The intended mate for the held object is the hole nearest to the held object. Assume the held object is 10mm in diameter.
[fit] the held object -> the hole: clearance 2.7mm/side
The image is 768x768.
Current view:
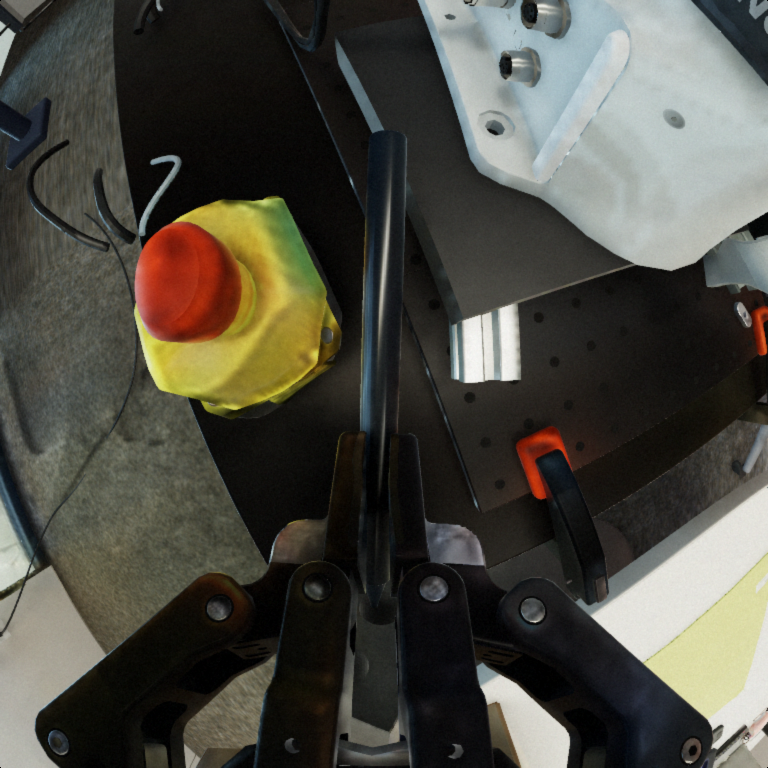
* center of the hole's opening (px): (380, 607)
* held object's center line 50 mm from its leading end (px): (377, 479)
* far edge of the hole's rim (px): (381, 590)
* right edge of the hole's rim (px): (403, 607)
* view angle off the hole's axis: 35 degrees
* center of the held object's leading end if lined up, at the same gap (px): (381, 602)
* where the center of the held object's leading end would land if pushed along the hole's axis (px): (374, 611)

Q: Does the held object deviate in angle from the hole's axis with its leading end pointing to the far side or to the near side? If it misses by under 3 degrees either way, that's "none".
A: near side

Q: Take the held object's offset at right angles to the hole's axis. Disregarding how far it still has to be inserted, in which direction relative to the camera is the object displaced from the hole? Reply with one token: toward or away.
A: toward

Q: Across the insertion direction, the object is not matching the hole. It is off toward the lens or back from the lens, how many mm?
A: Toward the lens, 2 mm.

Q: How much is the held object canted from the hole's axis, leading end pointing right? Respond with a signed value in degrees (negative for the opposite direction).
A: 0

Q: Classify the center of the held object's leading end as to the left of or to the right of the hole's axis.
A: left

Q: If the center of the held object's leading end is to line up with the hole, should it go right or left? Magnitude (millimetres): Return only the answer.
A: right, 2 mm
